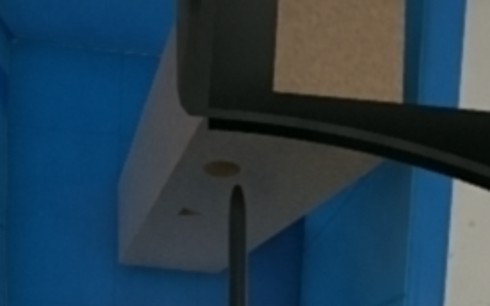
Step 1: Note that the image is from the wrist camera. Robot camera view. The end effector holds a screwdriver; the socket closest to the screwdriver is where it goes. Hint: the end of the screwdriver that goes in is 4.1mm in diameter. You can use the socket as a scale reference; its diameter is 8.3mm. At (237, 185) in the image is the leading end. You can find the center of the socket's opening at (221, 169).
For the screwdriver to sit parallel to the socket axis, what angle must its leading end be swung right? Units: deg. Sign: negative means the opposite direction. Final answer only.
0.3
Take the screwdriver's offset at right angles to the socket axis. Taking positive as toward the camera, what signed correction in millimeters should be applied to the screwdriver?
-1.6 mm
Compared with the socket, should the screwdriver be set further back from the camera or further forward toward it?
Further back
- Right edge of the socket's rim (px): (240, 169)
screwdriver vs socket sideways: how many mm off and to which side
3.4 mm, right
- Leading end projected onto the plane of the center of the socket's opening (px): (237, 166)
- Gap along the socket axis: 3.9 mm
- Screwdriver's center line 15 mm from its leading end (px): (237, 255)
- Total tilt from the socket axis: 0.8°
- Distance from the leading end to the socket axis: 3.8 mm
